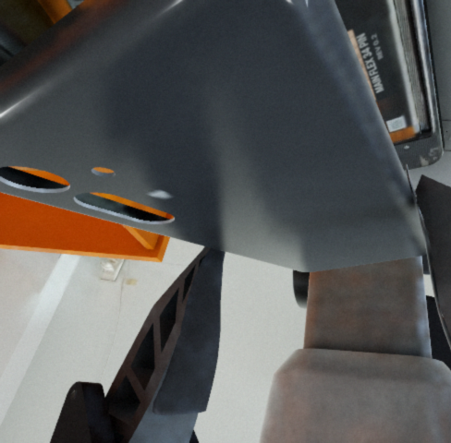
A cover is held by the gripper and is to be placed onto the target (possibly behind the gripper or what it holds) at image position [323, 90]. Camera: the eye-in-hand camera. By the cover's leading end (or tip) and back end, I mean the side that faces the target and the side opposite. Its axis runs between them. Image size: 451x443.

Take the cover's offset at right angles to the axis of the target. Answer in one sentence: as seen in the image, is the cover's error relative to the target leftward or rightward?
Its error is leftward.
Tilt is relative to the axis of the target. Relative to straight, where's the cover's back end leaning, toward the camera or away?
It's leaning away from the camera.
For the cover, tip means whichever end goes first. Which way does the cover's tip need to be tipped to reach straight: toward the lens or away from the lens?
Away from the lens, by 11°.
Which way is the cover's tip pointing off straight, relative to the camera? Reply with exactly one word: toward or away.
toward
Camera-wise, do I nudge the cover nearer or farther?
nearer
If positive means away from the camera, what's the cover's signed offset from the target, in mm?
+10 mm
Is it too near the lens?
No
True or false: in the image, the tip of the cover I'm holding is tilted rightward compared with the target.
False
